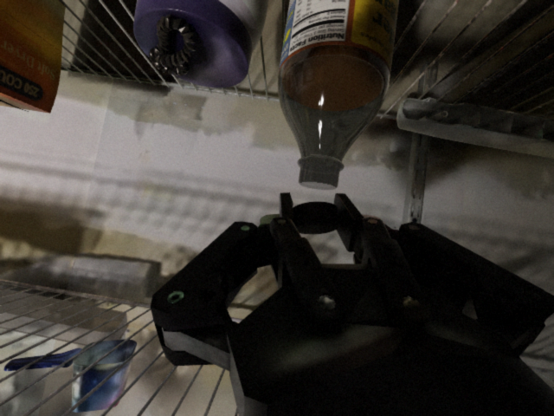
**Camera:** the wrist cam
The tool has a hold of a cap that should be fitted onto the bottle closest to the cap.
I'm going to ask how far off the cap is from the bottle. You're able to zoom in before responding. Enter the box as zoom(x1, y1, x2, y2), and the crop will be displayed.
zoom(270, 160, 370, 260)
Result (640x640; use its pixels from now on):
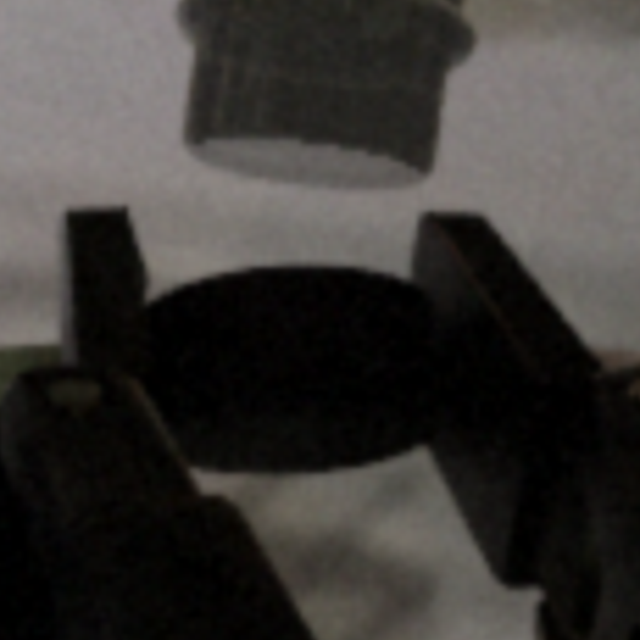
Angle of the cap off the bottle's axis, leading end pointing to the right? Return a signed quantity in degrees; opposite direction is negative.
-12
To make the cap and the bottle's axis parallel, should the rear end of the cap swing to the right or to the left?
Left
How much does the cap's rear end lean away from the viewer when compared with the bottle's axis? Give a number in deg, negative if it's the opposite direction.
-15
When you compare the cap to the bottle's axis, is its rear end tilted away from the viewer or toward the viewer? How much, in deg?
Toward, 15 degrees
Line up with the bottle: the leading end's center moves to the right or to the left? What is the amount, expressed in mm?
0 mm
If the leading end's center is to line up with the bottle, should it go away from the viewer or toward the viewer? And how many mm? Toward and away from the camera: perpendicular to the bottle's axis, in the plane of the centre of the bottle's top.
Unclear from this view: probably between 18 mm toward and 5 mm toward. I'd look again from closer, or from another side.
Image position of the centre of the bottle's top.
(302, 167)
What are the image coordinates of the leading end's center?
(282, 319)
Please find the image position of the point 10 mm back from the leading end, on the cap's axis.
(288, 413)
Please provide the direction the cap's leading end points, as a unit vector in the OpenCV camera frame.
[-0.01, -0.93, 0.36]
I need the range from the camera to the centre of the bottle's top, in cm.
15.9 cm
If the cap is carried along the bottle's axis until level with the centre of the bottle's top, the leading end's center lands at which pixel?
(303, 181)
